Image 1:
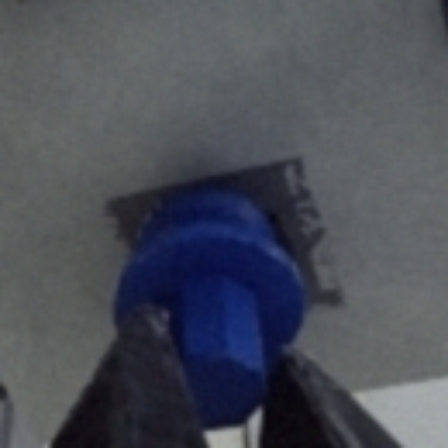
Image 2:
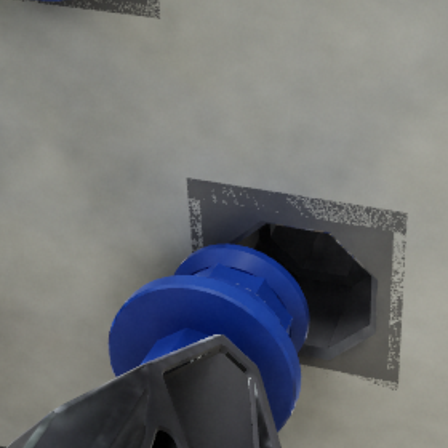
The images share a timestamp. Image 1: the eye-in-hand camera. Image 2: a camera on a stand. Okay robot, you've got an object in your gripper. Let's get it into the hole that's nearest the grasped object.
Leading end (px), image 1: (205, 235)
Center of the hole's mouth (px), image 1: (220, 255)
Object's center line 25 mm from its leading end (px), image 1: (212, 373)
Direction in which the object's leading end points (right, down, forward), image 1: [-0.04, -0.43, 0.90]
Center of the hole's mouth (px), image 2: (296, 292)
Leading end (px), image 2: (245, 298)
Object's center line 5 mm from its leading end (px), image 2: (231, 320)
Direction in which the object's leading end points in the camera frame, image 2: [0.30, -0.47, 0.83]
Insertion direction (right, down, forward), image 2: [0.28, -0.56, 0.78]
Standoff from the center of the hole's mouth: 0.25 cm
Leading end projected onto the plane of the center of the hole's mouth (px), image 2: (251, 286)
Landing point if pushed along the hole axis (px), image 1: (206, 223)
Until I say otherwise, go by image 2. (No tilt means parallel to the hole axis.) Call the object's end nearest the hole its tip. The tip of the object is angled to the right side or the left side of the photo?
It is angled to the right side.
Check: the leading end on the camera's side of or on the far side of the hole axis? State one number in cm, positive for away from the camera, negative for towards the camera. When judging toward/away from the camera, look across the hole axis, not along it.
0.23
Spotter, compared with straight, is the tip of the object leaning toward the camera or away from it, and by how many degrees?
Away from the camera, 5°
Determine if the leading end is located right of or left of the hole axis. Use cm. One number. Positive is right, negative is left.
-0.54
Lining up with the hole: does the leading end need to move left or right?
Right
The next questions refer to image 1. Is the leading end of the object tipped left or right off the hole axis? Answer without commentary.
Left
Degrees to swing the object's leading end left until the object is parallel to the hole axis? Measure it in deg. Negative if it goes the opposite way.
-5
